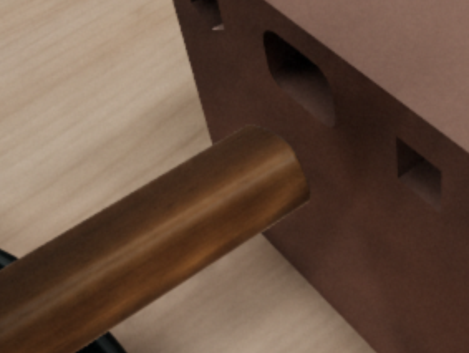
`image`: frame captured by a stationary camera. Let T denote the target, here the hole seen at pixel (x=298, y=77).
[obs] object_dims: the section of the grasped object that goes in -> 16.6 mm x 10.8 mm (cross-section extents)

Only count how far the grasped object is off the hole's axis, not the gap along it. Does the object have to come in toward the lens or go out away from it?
out

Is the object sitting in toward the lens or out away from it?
in

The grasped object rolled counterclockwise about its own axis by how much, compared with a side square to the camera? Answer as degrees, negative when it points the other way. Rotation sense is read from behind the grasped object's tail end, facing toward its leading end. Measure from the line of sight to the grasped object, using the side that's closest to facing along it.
-33

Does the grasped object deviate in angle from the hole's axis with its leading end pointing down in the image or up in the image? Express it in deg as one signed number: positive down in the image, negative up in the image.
0

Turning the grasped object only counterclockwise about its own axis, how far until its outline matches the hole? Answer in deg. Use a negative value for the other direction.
-18
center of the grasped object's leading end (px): [284, 157]
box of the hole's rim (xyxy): [262, 30, 335, 126]
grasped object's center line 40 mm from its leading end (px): [39, 311]
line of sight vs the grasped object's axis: 71 degrees
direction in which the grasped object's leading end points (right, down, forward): [0.75, -0.47, 0.46]
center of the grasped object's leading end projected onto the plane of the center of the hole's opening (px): [344, 120]
